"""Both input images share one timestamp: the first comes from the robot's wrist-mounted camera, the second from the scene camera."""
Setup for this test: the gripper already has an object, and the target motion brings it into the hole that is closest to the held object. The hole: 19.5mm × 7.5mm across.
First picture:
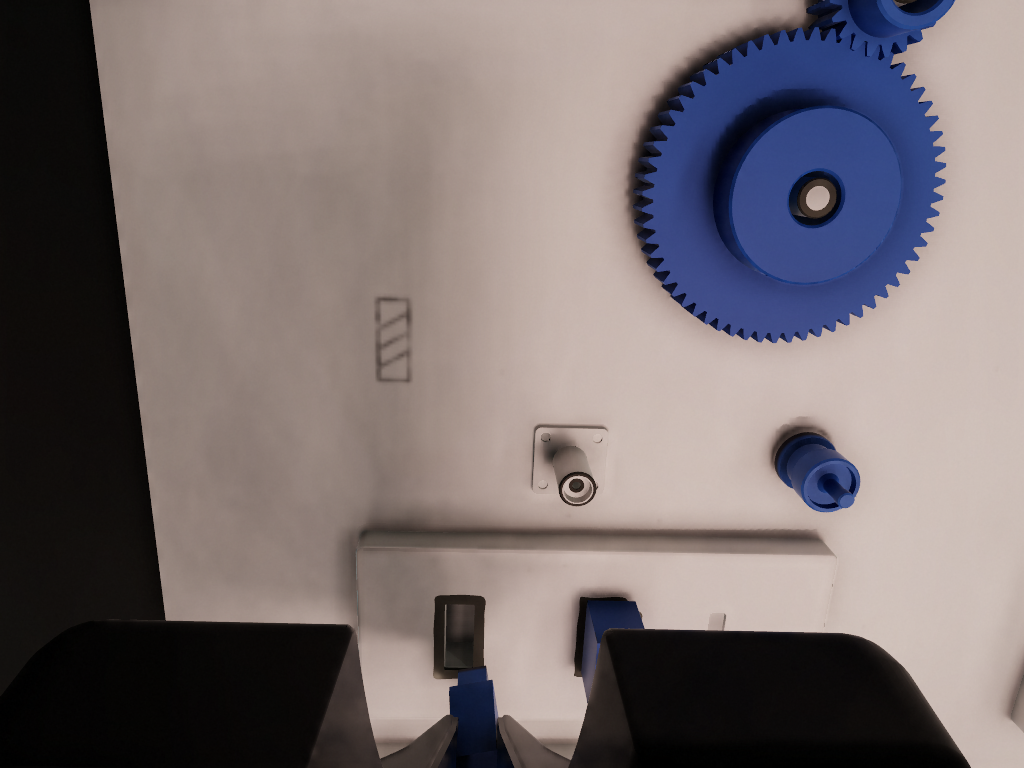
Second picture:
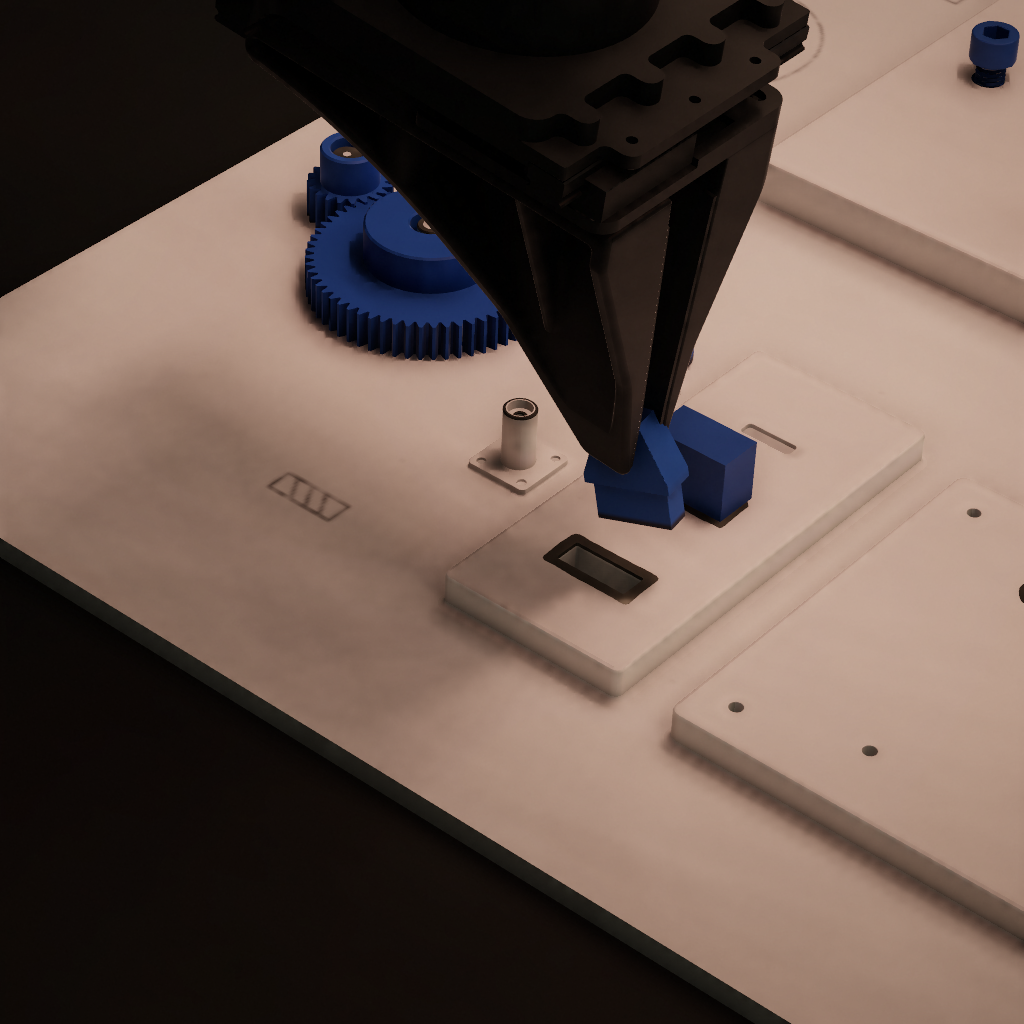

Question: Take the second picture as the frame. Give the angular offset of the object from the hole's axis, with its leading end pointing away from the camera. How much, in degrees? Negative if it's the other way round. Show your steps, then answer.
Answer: If it were straight, the object would be seen about 52° from end-on
It's seen about 60° from end-on
Its tail end leans 60 - 52 = 8° farther from the camera, so its leading end points closer to the camera
=> -8
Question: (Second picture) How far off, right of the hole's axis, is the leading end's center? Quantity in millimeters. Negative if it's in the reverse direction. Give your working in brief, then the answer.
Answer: Leading end at [641, 516], hole at [600, 568]
Gap along the axis ≈ 15.3 mm
Pushed straight in, it lands at [637, 570]
Its miss has a component of 37.9 px right
Scale that way ≈ 4.48 px/mm
Offset = 37.9 / 4.48 = 8.5 mm
=> 8.5
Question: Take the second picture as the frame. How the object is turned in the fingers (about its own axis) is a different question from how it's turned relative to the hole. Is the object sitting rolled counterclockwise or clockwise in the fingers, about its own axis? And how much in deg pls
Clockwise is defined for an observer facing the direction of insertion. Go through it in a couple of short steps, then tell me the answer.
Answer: Across its leading end, its midline runs from [605, 510] to [678, 522]
Square in the fingers, that would run from [609, 506] to [674, 526]
So it's rolled about 11° counterclockwise
=> 11° counterclockwise
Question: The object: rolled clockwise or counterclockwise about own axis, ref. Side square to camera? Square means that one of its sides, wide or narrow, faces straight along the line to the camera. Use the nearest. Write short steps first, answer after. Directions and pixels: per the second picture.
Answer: Across its leading end, its midline runs from [605, 510] to [678, 522]
Square to the camera, that would run from [600, 522] to [683, 510]
So it's rolled about 32° clockwise
=> clockwise
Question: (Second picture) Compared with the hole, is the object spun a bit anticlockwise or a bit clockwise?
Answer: anticlockwise
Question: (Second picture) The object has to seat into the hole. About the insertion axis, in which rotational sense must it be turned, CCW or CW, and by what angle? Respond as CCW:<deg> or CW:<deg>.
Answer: CW:10
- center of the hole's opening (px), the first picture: [459, 637]
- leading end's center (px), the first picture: [478, 705]
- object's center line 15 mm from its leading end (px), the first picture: [477, 743]
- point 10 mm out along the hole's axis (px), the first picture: [457, 665]
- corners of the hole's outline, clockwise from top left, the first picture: [444, 603], [475, 604], [473, 670], [443, 670]
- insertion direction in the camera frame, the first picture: [-0.04, -0.30, 0.95]
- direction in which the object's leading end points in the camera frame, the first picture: [-0.04, -0.09, 1.00]
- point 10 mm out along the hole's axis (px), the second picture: [602, 533]
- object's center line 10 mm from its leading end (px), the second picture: [636, 477]
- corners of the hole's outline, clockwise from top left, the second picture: [555, 557], [576, 541], [644, 578], [623, 594]
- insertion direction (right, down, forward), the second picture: [-0.03, 0.79, 0.62]
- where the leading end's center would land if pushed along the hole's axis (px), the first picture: [478, 660]
